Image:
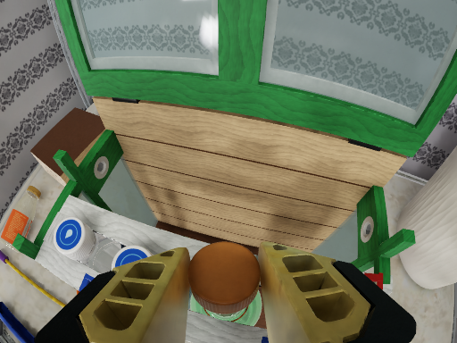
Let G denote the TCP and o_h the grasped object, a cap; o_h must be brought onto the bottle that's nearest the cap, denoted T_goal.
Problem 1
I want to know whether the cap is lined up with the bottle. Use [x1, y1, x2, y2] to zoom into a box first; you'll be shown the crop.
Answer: [160, 210, 280, 330]
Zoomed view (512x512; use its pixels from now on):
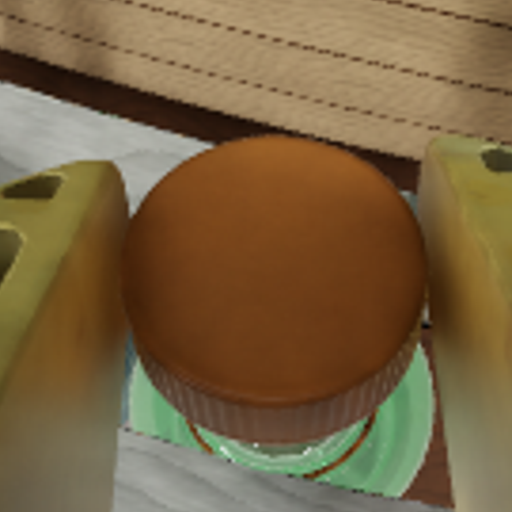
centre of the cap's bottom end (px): (275, 311)
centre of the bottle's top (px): (279, 381)
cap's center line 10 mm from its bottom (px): (273, 269)
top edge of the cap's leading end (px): (277, 190)
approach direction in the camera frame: [-0.01, 0.60, 0.80]
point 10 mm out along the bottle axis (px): (279, 375)
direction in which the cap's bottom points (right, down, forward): [0.00, 0.79, 0.62]
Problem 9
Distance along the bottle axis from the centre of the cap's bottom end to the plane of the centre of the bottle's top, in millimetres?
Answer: Hard to tell from nearly end-on: about 31 to 46 mm. A look from the side would settle it.
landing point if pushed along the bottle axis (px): (275, 348)
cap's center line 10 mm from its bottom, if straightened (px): (275, 295)
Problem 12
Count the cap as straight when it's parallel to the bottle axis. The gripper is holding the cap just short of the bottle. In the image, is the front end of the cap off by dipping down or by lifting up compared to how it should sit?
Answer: down
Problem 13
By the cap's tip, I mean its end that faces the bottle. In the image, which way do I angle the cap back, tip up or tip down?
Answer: Tip up
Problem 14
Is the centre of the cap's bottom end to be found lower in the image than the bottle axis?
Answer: no
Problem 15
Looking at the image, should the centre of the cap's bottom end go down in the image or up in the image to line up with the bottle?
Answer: down
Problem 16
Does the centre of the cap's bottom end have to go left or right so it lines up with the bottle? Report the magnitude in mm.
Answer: 0.5 mm right
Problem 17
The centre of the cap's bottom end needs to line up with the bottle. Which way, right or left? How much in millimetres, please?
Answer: 0.5 mm right
